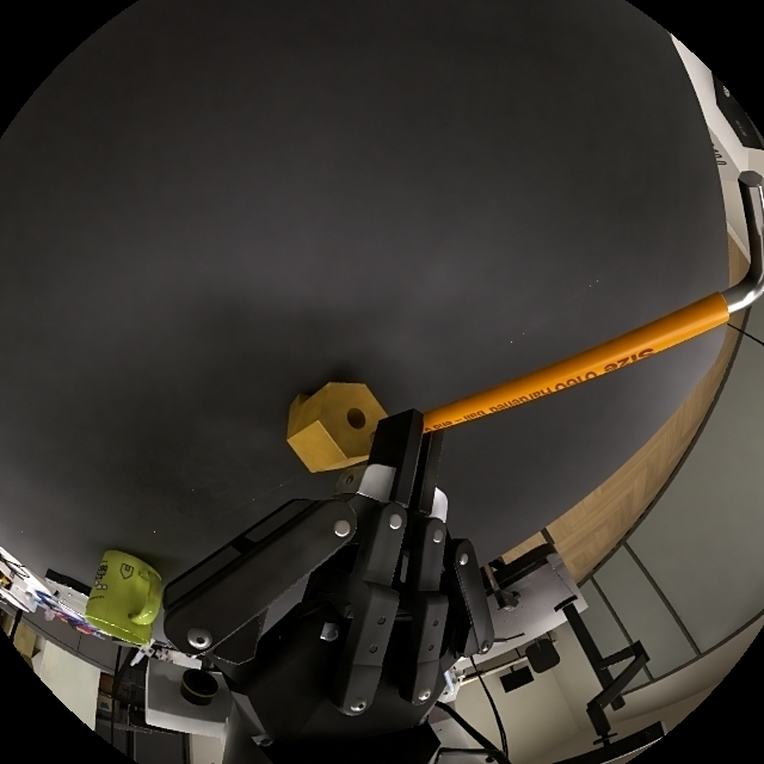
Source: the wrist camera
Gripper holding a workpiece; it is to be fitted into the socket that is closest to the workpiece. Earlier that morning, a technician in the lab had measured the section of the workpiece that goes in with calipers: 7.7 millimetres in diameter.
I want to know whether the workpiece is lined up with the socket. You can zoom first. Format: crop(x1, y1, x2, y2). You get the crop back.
crop(290, 370, 420, 500)
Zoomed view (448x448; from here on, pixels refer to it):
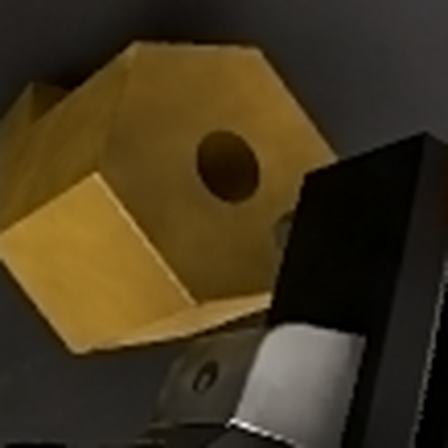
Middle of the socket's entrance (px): (228, 166)
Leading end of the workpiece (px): (286, 236)
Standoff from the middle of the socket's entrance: 7.4 mm
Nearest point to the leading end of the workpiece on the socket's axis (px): (259, 149)
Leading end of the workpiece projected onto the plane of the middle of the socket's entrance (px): (254, 250)
